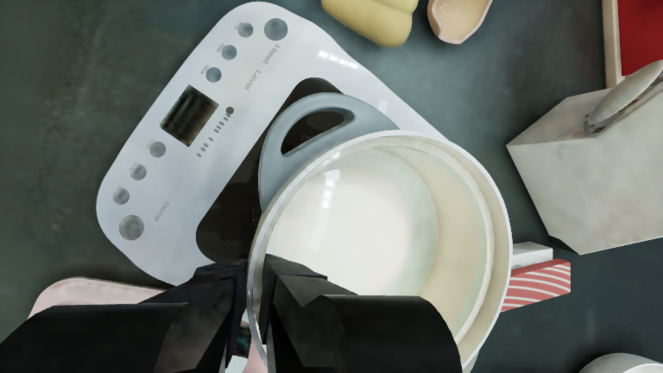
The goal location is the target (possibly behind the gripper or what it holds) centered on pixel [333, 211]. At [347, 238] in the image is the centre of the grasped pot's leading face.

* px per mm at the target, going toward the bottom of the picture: 1.7
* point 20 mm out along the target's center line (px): [343, 218]
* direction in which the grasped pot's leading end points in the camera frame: [-0.30, -0.11, 0.95]
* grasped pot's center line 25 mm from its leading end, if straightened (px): [363, 251]
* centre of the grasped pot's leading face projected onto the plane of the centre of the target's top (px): [345, 236]
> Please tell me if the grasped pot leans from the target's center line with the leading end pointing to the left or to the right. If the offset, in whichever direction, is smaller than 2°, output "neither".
left
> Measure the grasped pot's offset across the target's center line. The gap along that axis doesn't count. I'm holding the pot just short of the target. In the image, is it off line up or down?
down
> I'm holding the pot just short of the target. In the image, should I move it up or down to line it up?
up
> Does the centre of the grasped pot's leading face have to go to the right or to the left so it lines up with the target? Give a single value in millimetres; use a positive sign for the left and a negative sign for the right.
7.4
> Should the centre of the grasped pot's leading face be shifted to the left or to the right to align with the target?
left
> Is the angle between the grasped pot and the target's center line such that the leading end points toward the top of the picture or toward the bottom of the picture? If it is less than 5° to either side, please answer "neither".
neither
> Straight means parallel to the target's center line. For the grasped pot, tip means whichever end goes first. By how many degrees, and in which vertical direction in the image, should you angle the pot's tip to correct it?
1.5° down
